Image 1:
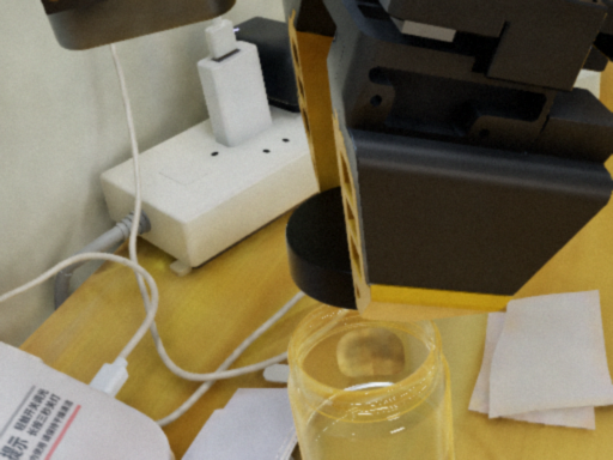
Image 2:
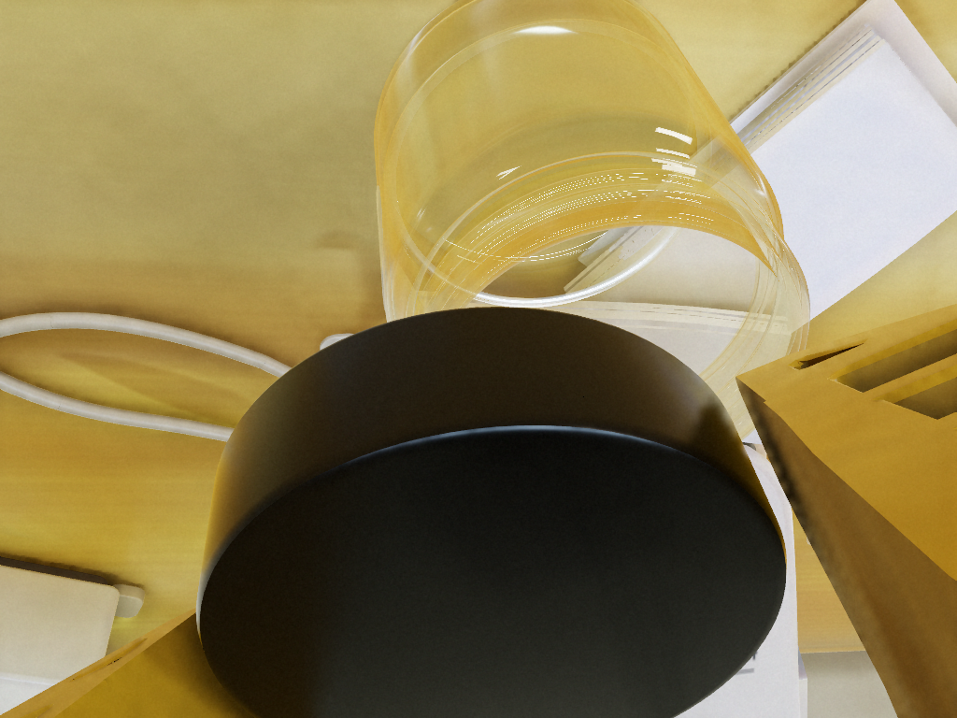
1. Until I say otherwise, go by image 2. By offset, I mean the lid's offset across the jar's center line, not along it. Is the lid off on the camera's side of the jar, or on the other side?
the camera's side

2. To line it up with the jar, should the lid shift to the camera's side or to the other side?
the other side

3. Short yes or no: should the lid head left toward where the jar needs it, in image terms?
No

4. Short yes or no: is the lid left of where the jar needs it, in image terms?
Yes

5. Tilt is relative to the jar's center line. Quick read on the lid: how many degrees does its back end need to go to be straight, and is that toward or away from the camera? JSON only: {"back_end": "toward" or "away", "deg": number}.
{"back_end": "away", "deg": 3}

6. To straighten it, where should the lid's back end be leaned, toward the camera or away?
It should be leaned away from the camera.
